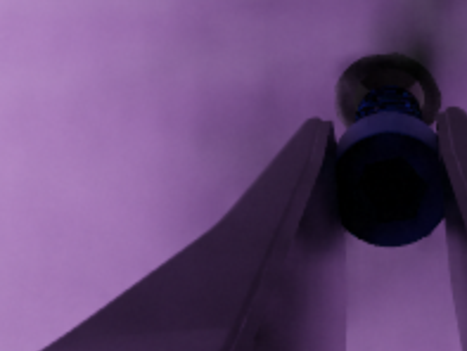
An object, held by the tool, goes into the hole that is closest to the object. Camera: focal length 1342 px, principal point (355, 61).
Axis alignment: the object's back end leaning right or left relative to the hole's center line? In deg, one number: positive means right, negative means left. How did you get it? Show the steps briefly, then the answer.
Leading end at (389, 116)
20 mm back along its center line: (389, 166)
If it were straight, that would be at (391, 200)
The difference has a component of 1.1 px left
At about 9.16 px/mm, that's 1.1 / 9.16 = 0.1 mm
Its back end leans asin(0.1 / 20) = 0° that way
So: 0
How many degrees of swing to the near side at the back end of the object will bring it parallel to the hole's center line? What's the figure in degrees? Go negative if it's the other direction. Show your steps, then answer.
If it were straight, the object would be seen about 28° from end-on
It's seen about 16° from end-on
Its back end leans 28 - 16 = 12° to the near side, so its leading end points to the far side
So: -12
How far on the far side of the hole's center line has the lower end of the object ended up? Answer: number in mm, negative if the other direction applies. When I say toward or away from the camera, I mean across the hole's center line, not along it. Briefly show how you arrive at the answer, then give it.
Leading end at (389, 116), hole at (389, 100)
Gap along the axis ≈ 3.8 mm
Pushed straight in, it lands at (388, 102)
Its miss has a component of 2.2 px to the far side
Scale that way ≈ 7.1 px/mm
Offset = 2.2 / 7.1 = 0.3 mm
So: +0.3
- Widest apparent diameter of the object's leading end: 66 px
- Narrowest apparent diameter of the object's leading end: 63 px
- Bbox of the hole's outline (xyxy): [354, 68, 423, 130]
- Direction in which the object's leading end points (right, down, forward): [0.02, -0.23, 0.97]
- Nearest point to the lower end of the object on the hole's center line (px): (389, 114)
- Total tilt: 12°
